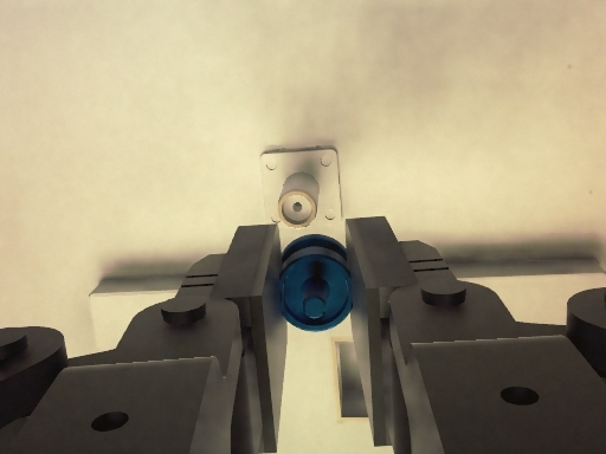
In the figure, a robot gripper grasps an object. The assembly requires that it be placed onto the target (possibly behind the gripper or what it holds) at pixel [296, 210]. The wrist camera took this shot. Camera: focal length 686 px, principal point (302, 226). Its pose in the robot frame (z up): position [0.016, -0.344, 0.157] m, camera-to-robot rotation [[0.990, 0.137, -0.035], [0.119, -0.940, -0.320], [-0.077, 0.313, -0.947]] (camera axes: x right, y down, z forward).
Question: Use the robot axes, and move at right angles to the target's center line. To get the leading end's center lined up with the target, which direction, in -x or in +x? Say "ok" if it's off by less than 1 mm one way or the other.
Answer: -x
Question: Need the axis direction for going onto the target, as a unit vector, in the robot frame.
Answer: [0.00, 0.00, -1.00]
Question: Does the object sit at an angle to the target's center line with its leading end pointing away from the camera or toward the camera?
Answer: Away
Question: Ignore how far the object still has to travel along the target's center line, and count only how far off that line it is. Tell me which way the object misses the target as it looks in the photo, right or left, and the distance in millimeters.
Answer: Right, 6.1 millimeters
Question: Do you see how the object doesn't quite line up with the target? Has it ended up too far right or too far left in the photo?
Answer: It's ended up too far right.
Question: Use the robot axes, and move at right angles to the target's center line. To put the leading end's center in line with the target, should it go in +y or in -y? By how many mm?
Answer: 6.9 mm +y
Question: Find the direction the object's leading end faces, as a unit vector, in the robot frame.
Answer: [-0.05, -0.11, -0.99]
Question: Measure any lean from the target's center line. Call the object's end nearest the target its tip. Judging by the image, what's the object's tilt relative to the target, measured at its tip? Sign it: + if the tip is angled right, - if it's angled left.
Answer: -2°
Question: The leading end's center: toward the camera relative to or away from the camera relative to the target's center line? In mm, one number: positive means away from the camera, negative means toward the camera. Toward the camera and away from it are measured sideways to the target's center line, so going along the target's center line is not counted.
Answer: 6.4
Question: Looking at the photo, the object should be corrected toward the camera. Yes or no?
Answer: Yes
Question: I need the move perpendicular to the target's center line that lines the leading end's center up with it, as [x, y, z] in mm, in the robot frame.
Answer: [-5.6, 6.9, 0.0]
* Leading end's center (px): (315, 269)
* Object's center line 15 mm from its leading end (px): (315, 293)
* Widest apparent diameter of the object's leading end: 76 px
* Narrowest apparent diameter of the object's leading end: 71 px
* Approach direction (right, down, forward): [0.08, -0.31, 0.95]
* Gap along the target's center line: 13.0 mm
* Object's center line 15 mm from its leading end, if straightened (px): (310, 302)
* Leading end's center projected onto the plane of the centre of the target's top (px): (319, 245)
